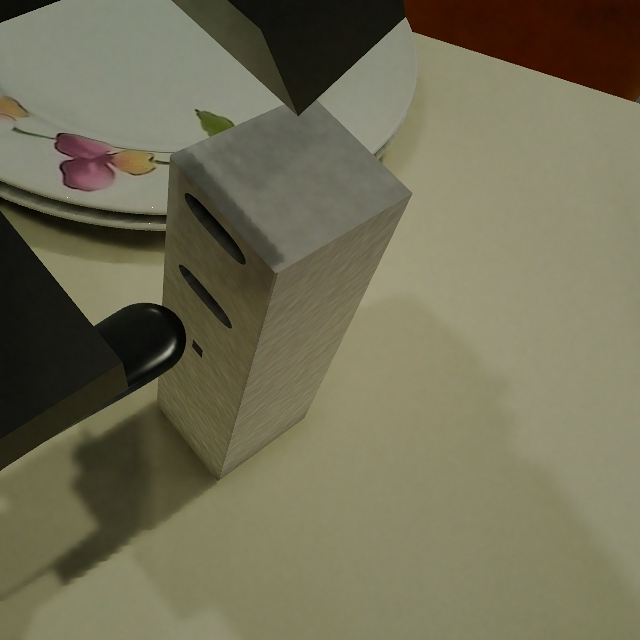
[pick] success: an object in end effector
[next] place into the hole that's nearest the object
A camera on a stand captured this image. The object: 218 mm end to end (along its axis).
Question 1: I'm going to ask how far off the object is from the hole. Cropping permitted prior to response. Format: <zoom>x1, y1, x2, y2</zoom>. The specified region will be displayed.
<zoom>80, 210, 270, 400</zoom>
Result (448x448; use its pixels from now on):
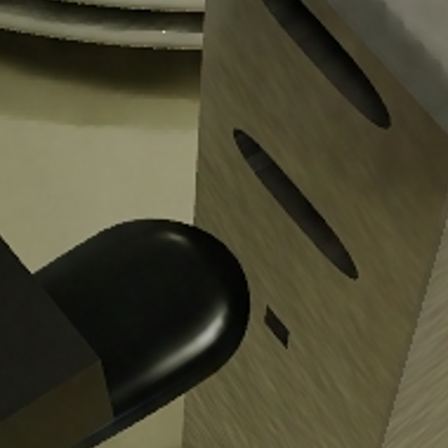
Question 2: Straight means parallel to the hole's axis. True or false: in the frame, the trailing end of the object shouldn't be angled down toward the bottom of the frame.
True
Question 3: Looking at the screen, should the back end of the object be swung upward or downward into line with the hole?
upward
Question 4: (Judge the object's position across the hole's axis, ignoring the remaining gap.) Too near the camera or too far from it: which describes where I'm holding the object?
Too near the camera.
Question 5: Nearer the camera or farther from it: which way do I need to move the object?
Farther from it.
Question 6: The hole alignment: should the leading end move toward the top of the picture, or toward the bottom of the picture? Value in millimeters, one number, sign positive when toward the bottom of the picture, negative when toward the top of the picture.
-1.2
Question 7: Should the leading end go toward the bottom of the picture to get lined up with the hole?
No
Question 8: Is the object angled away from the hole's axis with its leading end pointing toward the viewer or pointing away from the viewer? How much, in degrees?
4 degrees toward
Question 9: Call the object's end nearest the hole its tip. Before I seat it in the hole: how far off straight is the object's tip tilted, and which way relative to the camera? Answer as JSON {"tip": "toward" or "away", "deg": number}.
{"tip": "toward", "deg": 4}
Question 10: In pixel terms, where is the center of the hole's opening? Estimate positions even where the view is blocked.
(294, 203)
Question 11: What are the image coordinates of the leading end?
(231, 251)
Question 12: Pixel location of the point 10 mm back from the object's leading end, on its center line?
(155, 301)
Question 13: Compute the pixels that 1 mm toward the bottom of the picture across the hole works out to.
8.9
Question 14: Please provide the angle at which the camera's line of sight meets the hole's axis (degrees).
68
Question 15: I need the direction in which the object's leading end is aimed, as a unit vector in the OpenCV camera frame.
[0.73, -0.54, 0.41]
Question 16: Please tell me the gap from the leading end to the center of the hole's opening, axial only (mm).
9.9
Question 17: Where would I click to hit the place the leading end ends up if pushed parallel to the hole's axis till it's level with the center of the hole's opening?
(304, 209)
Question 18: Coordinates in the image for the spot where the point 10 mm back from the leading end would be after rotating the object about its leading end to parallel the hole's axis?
(154, 296)
